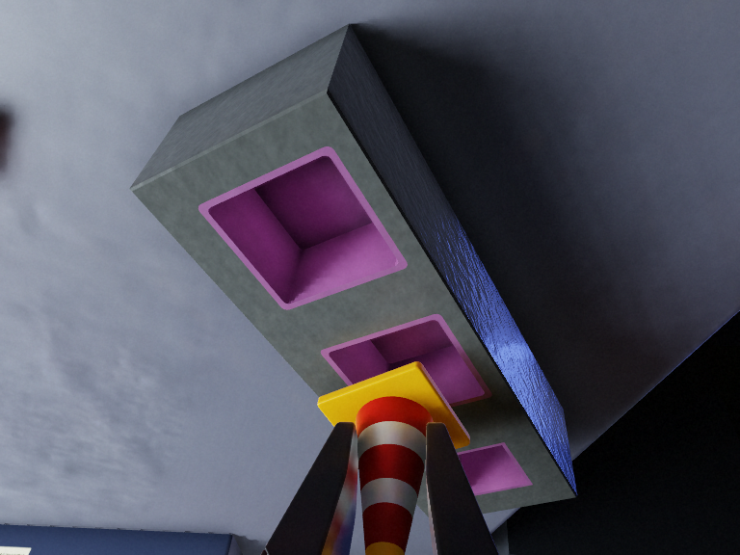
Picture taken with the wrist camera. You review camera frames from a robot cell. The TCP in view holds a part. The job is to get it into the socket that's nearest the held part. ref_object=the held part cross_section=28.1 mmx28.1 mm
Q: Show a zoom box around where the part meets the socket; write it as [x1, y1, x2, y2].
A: [210, 175, 590, 555]
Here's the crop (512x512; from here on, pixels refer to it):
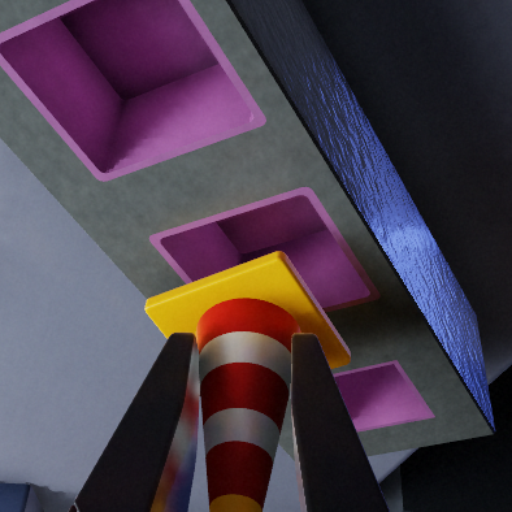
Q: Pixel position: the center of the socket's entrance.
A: (266, 268)
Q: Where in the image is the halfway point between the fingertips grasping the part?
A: (239, 349)
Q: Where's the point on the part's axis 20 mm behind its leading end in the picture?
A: (242, 416)
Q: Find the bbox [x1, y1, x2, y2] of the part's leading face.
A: [144, 247, 352, 394]
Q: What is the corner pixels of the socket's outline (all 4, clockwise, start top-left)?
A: (157, 239), (304, 193), (372, 295), (233, 330)
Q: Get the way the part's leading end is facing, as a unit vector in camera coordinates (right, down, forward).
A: [0.09, -0.55, 0.83]
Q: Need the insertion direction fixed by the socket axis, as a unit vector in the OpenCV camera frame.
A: [0.09, -0.66, 0.75]
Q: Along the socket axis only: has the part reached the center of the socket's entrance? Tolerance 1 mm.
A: no
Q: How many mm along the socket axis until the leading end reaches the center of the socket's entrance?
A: 8 mm
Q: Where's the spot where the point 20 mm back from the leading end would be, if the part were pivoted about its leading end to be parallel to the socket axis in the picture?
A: (241, 426)
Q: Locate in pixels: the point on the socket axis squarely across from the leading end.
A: (264, 301)
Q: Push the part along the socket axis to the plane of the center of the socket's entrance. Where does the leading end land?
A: (251, 292)
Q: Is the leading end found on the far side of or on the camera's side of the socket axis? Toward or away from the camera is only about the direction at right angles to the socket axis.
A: far side
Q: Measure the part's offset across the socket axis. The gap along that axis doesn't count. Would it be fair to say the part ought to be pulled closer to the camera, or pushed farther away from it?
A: pulled
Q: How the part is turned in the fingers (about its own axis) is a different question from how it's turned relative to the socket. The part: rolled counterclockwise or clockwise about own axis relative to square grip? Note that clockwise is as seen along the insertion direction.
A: counterclockwise
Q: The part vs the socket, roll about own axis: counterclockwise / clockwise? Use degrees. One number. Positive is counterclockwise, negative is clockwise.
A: 1
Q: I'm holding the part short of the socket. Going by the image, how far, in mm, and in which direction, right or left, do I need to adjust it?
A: 2 mm, right
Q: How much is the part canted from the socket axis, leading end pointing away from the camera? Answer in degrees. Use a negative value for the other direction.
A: 8
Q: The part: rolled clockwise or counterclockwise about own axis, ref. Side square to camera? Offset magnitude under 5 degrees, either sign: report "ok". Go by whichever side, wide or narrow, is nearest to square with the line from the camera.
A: counterclockwise
